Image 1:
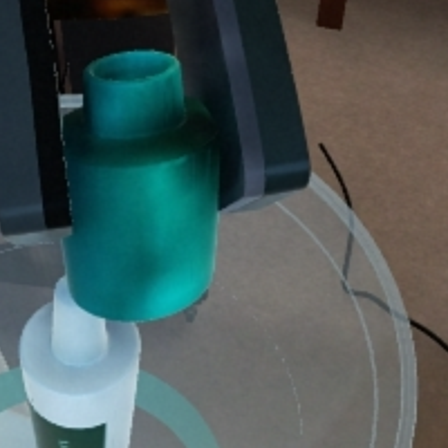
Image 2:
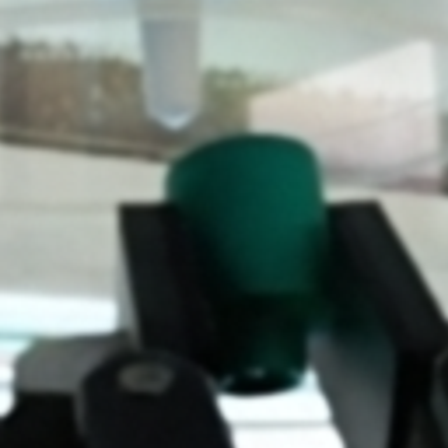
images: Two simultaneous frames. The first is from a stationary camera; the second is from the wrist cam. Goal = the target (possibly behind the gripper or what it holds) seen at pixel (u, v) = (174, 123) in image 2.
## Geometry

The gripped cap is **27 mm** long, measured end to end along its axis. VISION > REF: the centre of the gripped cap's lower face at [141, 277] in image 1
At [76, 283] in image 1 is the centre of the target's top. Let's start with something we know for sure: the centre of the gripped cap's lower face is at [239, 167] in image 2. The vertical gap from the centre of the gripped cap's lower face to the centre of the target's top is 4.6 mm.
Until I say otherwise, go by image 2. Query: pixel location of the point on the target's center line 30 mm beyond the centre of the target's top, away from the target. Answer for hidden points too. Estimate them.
[185, 386]
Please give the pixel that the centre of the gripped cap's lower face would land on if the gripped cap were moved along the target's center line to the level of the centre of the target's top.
[237, 129]
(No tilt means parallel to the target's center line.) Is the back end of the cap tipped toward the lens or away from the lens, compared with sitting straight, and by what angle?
Toward the lens, 17°
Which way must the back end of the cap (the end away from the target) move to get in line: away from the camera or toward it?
Away from the camera
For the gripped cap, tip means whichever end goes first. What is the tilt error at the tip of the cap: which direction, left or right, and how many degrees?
Left, 2°
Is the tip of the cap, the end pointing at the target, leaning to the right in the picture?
No
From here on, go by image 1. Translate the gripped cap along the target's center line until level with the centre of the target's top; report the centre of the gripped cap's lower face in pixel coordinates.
[139, 298]
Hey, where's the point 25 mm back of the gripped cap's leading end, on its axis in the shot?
[132, 85]
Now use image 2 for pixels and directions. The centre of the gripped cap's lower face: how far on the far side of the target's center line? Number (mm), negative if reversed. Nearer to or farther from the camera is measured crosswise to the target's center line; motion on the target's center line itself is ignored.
4.5
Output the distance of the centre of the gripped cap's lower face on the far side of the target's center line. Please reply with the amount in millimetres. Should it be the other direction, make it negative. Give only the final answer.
4.5
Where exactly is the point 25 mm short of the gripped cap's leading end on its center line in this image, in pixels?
[259, 367]
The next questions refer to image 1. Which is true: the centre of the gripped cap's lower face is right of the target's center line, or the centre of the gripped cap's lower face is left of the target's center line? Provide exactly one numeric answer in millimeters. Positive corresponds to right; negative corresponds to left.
8.1
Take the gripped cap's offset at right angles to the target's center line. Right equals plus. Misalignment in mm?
8.1 mm
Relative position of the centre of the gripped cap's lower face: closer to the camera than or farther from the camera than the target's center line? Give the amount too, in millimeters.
Closer, 2.5 mm
